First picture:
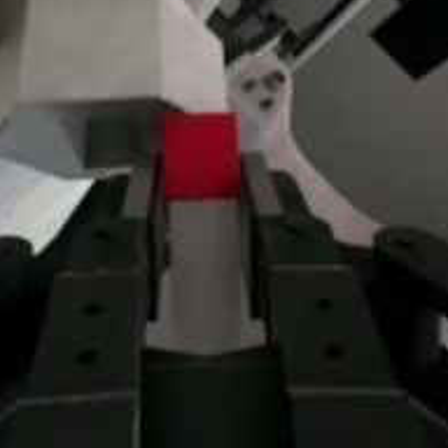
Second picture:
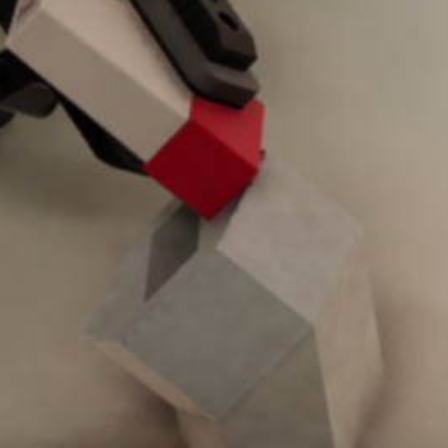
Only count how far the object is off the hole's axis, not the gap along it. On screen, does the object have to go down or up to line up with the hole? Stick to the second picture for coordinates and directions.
Down
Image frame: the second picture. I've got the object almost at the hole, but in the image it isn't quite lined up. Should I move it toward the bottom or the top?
bottom
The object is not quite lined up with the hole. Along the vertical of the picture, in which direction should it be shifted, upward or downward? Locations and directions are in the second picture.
Downward
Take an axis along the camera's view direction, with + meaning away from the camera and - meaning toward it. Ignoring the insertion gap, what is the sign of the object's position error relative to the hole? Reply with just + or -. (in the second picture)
-
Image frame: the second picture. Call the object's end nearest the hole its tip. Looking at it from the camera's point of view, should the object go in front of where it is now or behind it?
behind
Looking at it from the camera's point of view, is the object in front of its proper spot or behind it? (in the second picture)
front
